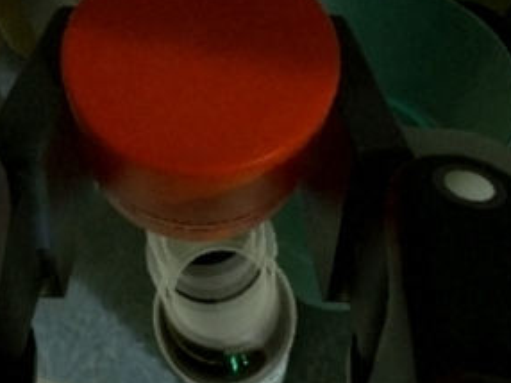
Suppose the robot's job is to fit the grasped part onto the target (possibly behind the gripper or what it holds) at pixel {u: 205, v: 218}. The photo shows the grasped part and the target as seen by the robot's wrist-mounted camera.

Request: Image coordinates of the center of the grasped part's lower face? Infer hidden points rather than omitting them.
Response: (198, 135)

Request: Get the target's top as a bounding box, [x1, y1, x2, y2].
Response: [145, 165, 264, 277]

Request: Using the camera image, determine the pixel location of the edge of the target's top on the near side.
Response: (216, 276)

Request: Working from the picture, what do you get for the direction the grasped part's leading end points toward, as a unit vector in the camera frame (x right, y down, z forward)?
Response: [-0.03, 0.47, 0.88]

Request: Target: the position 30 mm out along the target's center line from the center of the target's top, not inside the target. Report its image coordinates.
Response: (191, 150)

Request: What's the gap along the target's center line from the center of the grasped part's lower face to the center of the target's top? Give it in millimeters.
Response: 46.4 mm

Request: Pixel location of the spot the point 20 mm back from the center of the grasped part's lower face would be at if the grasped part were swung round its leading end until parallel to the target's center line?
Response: (182, 46)

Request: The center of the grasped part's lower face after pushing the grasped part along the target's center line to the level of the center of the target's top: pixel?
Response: (218, 248)

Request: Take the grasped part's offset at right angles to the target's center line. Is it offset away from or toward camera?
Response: Toward

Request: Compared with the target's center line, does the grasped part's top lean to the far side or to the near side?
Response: near side

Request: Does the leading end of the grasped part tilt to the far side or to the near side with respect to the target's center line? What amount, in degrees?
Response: far side, 5 deg

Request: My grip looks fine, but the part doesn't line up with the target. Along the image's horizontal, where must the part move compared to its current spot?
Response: To the left of it.

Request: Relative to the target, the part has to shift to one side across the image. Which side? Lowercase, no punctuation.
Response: left

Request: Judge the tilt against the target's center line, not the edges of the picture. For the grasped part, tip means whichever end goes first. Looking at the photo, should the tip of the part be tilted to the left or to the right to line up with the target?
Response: To the right.
